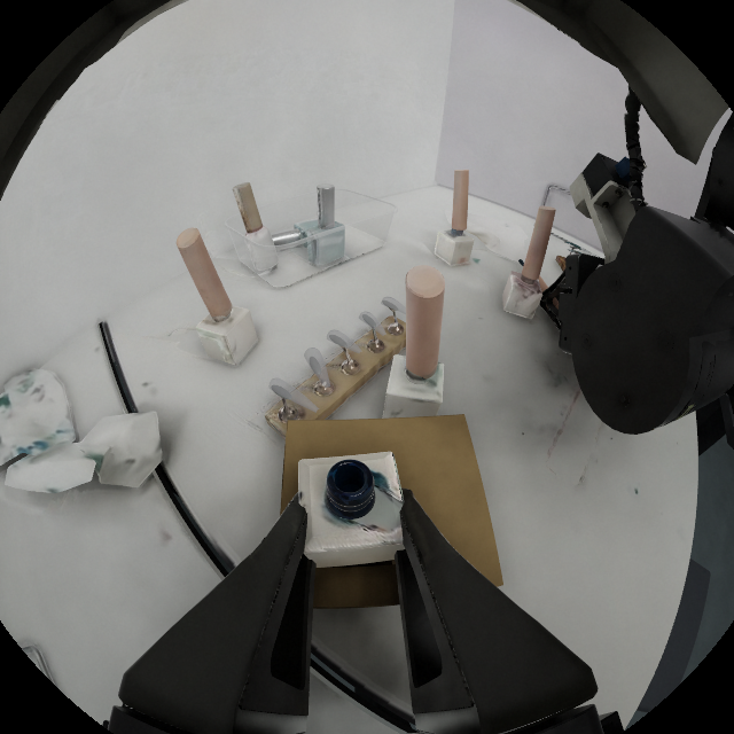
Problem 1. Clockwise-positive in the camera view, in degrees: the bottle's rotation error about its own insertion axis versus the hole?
-4.0°
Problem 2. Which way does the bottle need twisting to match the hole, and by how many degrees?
Clockwise, 4.0°
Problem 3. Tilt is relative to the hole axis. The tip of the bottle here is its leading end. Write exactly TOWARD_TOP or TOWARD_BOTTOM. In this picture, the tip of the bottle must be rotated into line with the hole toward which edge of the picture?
TOWARD_TOP
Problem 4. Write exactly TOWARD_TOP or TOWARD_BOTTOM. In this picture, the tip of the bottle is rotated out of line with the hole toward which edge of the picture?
TOWARD_BOTTOM
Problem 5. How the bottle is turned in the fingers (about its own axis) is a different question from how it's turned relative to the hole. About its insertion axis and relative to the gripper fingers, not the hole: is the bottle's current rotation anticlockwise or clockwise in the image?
anticlockwise
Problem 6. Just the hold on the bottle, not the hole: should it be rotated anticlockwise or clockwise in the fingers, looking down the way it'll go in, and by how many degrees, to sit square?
Clockwise, 5.7°
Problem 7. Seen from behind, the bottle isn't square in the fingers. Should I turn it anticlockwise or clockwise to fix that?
clockwise
